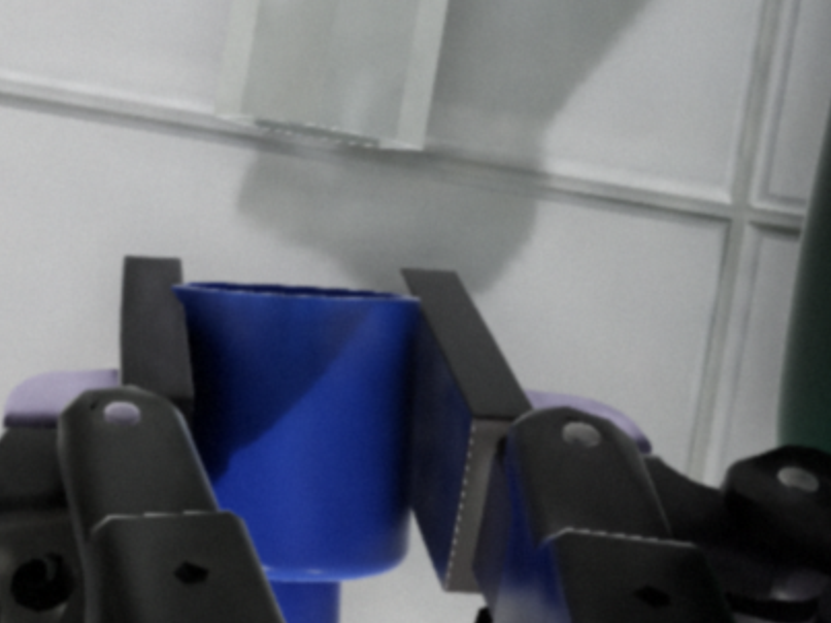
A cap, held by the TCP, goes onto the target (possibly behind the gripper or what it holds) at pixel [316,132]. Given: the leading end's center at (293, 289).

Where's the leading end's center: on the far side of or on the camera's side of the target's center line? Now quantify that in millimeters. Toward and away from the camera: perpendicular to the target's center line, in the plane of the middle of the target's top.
Unclear from this view: probably between 13 mm to the camera's side and 3 mm to the far side. A closer look or another angle would help.
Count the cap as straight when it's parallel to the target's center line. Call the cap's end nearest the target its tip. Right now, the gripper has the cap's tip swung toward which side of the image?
Left
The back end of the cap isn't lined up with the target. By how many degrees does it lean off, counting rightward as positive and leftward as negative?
+7°
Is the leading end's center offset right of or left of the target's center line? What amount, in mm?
1 mm right
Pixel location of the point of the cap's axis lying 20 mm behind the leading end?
(286, 458)
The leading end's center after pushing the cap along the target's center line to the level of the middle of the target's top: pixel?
(320, 132)
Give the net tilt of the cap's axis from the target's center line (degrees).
7
